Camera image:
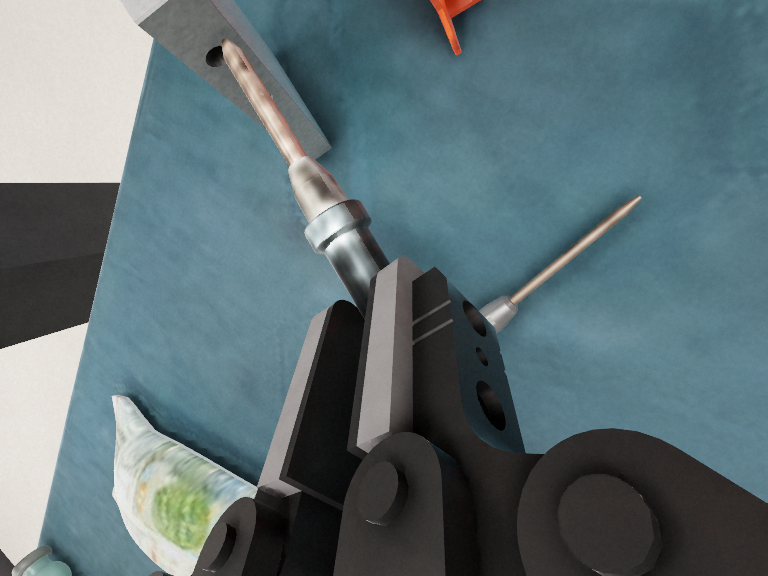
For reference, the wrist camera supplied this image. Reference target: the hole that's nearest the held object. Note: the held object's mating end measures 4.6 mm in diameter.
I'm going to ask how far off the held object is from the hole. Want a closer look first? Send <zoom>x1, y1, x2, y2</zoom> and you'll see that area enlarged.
<zoom>110, 0, 300, 190</zoom>
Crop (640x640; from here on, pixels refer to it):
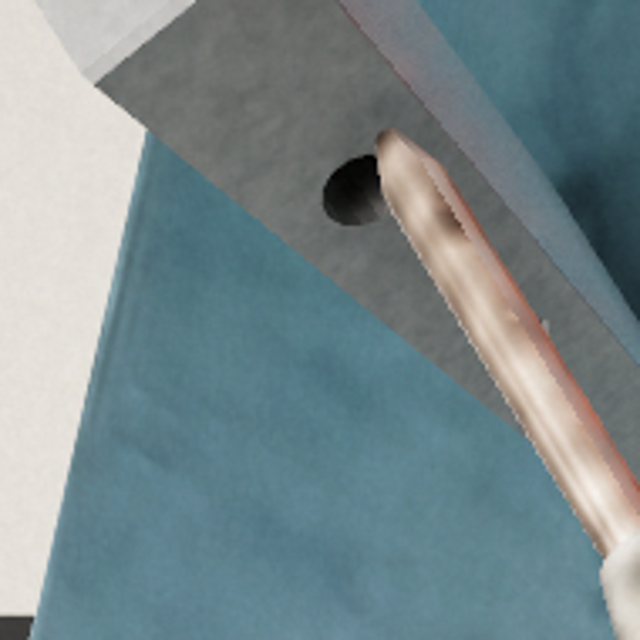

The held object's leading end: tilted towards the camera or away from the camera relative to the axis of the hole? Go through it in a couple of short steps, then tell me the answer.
Leading end at (389, 141)
30 mm back along its center line: (610, 505)
If it were straight, that would be at (626, 519)
The difference has a component of 18.1 px towards the camera
At about 6.37 px/mm, that's 18.1 / 6.37 = 2.8 mm
Its back end leans asin(2.8 / 30) = 5° that way, so its leading end points away from the camera
Answer: Away

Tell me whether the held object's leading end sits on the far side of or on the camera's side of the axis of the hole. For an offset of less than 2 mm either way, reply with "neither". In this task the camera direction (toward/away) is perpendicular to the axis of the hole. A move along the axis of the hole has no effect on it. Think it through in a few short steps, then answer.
Leading end at (389, 141), hole at (365, 190)
Gap along the axis ≈ 3.7 mm
Pushed straight in, it lands at (359, 95)
Its miss has a component of 84.8 px towards the camera
Scale that way ≈ 10.91 px/mm
Offset = 84.8 / 10.91 = 7.8 mm
Answer: Camera's side

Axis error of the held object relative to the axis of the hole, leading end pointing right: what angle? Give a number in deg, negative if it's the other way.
1

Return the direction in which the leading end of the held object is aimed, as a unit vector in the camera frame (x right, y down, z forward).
[-0.52, -0.85, 0.09]
